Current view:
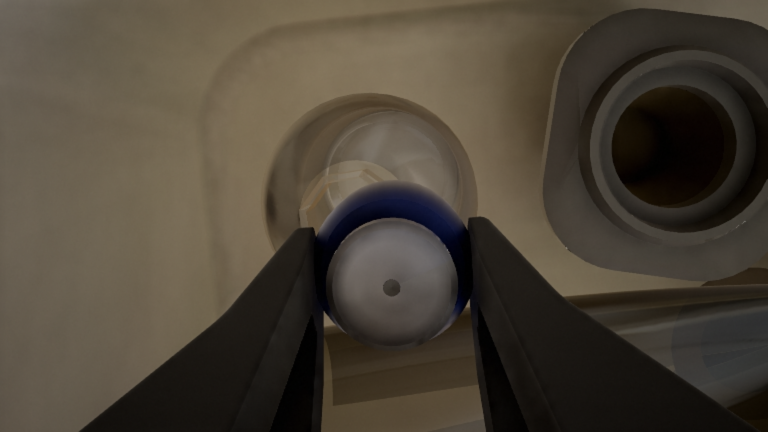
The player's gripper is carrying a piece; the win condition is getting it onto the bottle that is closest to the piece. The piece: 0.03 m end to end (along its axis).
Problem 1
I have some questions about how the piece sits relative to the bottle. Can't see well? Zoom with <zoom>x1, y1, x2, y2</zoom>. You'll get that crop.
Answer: <zoom>270, 40, 600, 370</zoom>
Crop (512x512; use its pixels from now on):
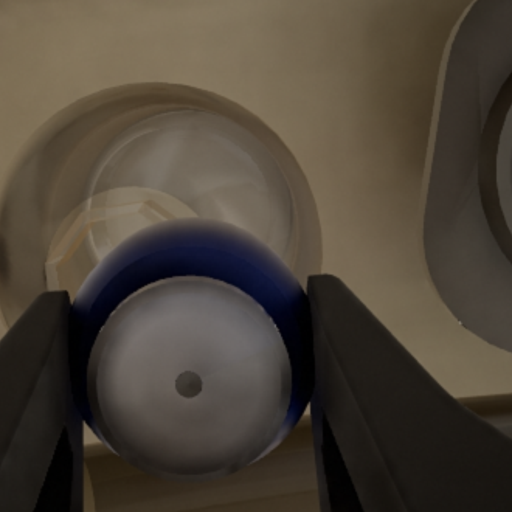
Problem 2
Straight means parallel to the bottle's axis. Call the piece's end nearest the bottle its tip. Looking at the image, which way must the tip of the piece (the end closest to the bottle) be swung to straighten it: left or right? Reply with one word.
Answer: right
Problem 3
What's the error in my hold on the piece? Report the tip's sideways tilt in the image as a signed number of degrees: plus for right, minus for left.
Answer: -2°
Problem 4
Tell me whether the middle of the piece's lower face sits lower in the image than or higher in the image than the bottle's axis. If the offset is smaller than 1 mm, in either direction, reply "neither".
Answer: lower
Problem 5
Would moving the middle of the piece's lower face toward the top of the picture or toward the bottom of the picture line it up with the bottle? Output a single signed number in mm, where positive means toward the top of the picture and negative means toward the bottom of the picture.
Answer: 3.8
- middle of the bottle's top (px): x=125, y=283
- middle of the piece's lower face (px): x=192, y=333
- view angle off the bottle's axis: 8 degrees
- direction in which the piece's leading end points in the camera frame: [0.02, -0.10, 0.99]
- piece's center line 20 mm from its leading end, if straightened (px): x=184, y=363
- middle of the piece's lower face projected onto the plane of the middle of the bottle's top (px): x=197, y=313
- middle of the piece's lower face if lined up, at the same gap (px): x=110, y=299
